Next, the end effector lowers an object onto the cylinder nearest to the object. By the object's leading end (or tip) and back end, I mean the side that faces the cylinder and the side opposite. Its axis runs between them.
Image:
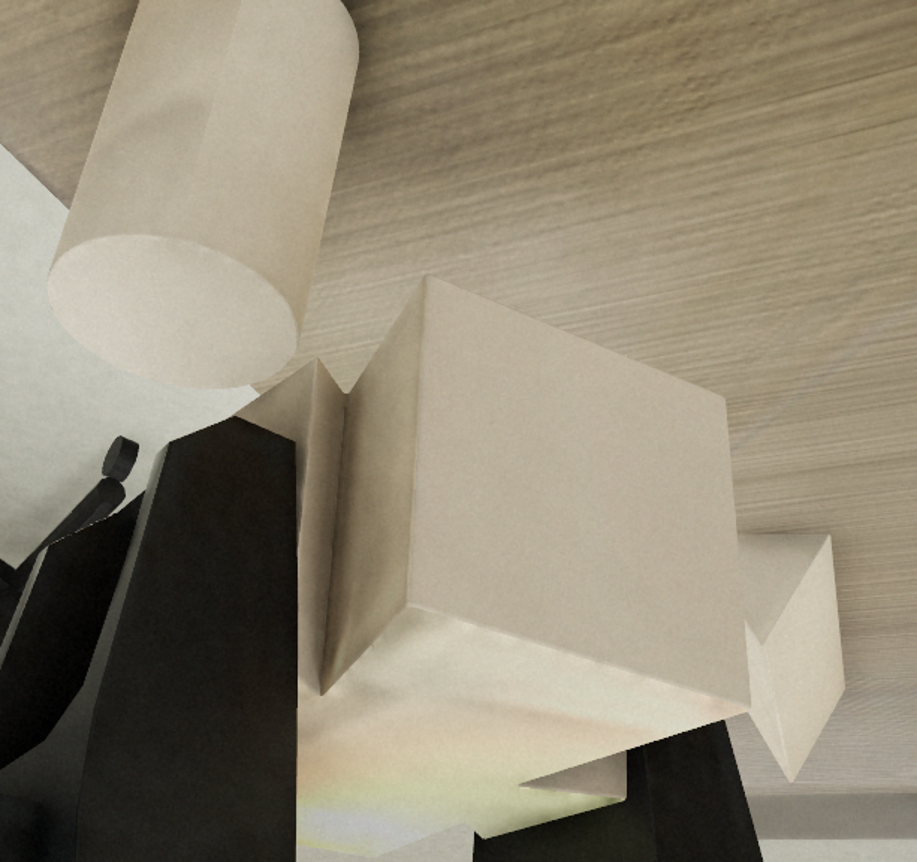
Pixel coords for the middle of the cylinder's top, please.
[172, 319]
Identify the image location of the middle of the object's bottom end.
[412, 485]
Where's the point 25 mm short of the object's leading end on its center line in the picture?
[399, 719]
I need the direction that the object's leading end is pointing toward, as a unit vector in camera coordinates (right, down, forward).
[0.06, -0.85, 0.53]
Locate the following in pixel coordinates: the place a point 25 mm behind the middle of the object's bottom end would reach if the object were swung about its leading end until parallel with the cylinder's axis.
[377, 719]
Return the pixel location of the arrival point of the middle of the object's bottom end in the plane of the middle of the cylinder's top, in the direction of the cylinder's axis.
[436, 324]
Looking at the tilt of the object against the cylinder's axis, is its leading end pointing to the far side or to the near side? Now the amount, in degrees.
Far side, 2°
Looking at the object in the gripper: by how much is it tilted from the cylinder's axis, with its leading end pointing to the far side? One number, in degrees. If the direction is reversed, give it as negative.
2
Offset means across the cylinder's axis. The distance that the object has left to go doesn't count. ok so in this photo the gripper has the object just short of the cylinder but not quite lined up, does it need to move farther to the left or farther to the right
farther to the left
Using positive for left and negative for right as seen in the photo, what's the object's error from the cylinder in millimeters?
-28.9 mm
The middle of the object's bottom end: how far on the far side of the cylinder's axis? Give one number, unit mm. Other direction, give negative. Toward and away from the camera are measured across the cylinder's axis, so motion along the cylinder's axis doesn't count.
-9.9
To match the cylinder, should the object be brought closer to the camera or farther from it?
Farther
